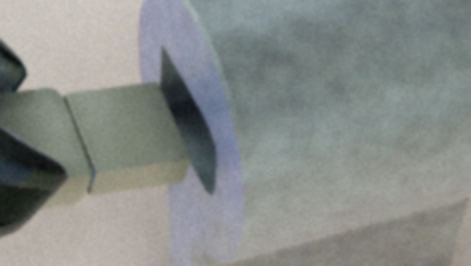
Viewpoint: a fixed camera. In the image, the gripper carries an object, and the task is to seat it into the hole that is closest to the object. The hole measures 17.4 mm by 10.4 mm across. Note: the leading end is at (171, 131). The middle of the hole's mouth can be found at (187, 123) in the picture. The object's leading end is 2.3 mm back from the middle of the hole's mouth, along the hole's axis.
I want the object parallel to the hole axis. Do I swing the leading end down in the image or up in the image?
Up

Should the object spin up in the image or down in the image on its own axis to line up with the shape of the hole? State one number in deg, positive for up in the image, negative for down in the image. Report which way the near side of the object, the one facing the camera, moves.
8.3

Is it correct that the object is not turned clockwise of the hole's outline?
No

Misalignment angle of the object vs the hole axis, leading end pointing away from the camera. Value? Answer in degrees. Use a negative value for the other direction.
6.1

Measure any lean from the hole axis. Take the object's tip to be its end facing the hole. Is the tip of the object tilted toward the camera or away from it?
away

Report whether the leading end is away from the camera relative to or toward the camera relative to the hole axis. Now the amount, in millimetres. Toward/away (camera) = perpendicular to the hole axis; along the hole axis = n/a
0.8 mm toward

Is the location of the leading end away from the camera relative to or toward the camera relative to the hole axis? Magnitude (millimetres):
0.8 mm toward
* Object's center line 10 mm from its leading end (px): (91, 142)
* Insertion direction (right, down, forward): [0.95, -0.21, 0.24]
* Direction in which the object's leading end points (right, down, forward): [0.94, -0.10, 0.33]
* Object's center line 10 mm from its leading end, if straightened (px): (90, 151)
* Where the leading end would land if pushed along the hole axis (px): (190, 126)
